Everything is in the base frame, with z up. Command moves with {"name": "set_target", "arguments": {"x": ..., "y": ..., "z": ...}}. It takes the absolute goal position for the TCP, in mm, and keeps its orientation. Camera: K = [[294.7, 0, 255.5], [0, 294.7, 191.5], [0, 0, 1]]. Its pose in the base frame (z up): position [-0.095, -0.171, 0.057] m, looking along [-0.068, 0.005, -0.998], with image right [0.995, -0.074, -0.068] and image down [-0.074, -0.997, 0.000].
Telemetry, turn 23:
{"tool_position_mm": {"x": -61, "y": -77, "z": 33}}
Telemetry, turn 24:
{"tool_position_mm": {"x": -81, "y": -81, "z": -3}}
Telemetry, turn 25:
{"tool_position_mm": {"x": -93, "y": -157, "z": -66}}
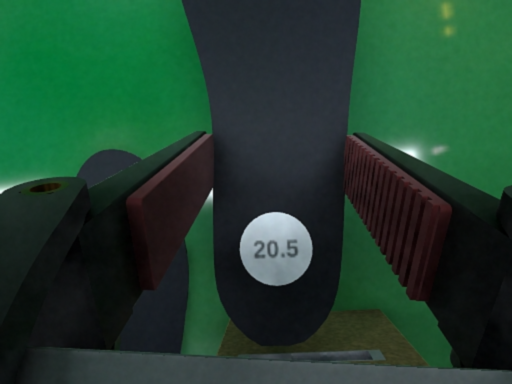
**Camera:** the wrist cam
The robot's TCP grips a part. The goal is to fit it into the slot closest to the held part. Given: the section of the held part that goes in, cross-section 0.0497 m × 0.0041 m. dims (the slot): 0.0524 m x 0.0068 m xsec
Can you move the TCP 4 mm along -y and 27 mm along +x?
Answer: {"name": "set_target", "arguments": {"x": -66, "y": -161, "z": -66}}

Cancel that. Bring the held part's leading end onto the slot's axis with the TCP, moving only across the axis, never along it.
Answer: {"name": "set_target", "arguments": {"x": -82, "y": -157, "z": -71}}
